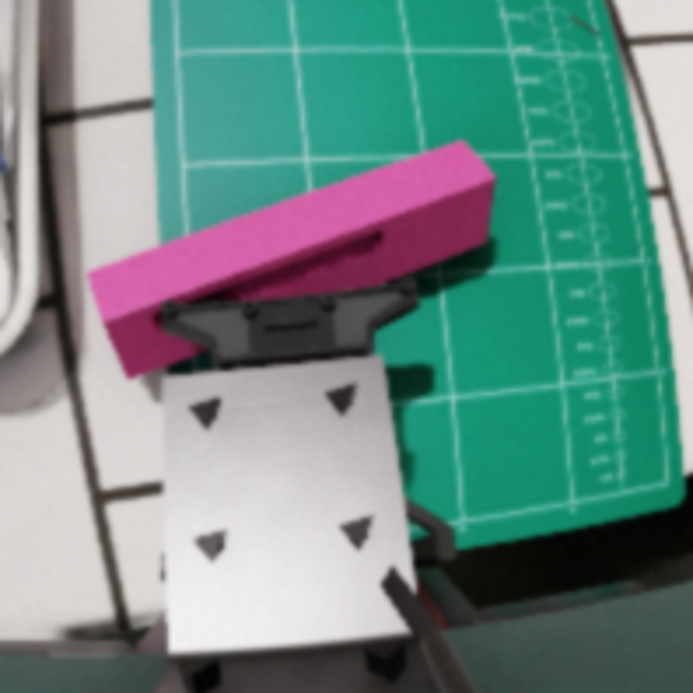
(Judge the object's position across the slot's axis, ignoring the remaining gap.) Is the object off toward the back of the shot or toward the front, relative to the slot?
Toward the front
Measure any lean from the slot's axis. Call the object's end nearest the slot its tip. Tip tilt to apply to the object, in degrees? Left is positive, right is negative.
+19°
